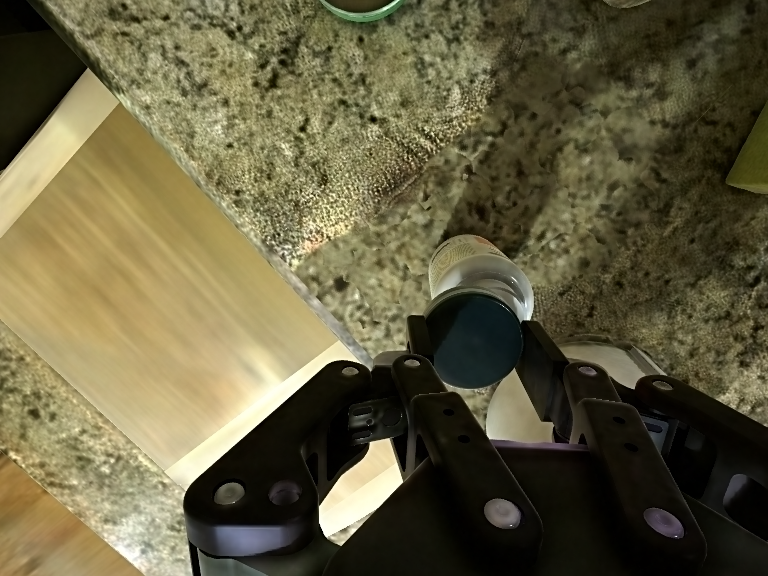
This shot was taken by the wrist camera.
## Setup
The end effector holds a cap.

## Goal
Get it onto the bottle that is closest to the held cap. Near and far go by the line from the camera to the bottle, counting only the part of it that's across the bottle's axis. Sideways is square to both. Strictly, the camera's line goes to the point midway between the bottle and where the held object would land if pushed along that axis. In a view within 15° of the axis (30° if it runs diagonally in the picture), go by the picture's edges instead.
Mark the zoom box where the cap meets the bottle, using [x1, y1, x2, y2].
[350, 180, 570, 400]
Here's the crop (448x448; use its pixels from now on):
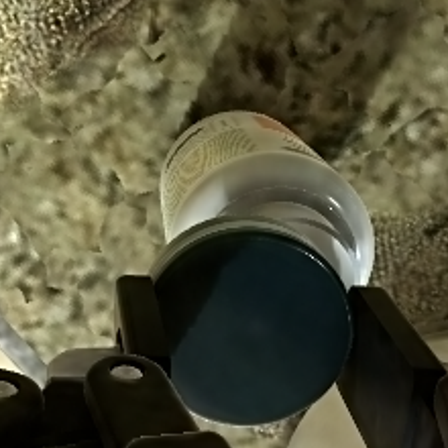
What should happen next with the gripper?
Move the cap 0.012 m right and 0.007 m farther from the camera. Then guide it straight on.
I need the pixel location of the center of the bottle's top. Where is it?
(288, 285)
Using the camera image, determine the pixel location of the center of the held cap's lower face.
(237, 308)
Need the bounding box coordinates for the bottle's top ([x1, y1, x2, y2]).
[216, 216, 360, 351]
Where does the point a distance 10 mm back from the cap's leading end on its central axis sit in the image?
(245, 327)
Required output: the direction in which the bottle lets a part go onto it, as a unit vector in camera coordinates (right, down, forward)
[0.07, -0.26, 0.96]
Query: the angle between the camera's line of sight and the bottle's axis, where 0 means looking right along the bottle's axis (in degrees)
22°
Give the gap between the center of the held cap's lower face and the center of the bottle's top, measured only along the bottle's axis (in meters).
0.018 m
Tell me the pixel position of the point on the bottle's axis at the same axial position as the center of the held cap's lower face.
(304, 315)
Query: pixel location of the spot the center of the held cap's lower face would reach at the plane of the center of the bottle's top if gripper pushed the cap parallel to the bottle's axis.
(228, 279)
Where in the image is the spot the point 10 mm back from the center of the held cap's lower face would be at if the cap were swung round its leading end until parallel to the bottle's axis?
(244, 327)
